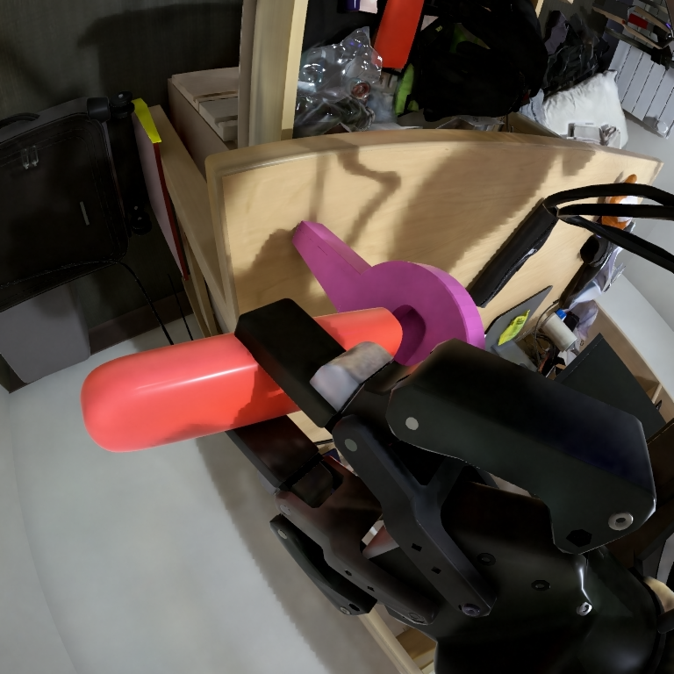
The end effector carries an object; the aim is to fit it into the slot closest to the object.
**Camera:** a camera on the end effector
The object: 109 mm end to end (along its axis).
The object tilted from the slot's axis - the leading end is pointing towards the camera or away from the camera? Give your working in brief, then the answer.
Leading end at (370, 352)
50 mm back along its center line: (263, 378)
If it were straight, that would be at (266, 370)
The difference has a component of 5.4 px away from the camera
At about 1.53 px/mm, that's 5.4 / 1.53 = 3.5 mm
Its rear end leans asin(3.5 / 50) = 4° that way, so its leading end points towards the camera
So: towards

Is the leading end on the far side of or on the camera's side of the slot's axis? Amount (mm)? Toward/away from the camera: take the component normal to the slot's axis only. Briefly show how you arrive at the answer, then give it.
Leading end at (370, 352), slot at (391, 346)
Gap along the axis ≈ 18.1 mm
Pushed straight in, it lands at (396, 347)
Its miss has a component of 4.6 px towards the camera
Scale that way ≈ 1.71 px/mm
Offset = 4.6 / 1.71 = 2.7 mm
So: camera's side, 2.7 mm

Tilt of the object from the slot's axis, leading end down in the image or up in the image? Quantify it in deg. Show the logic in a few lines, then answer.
Leading end at (370, 352)
50 mm back along its center line: (263, 378)
If it were straight, that would be at (266, 370)
The difference has a component of 7.2 px down in the image
At about 3.06 px/mm, that's 7.2 / 3.06 = 2.4 mm
Its rear end leans asin(2.4 / 50) = 3° that way, so its leading end points up in the image
So: up, 3°

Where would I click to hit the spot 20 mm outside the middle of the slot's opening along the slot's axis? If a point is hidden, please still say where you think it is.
(362, 352)

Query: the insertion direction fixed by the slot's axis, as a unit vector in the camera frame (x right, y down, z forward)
[0.73, -0.09, 0.68]

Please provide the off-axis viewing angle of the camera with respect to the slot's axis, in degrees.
39°

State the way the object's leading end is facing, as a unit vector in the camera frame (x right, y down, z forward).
[0.76, -0.15, 0.63]
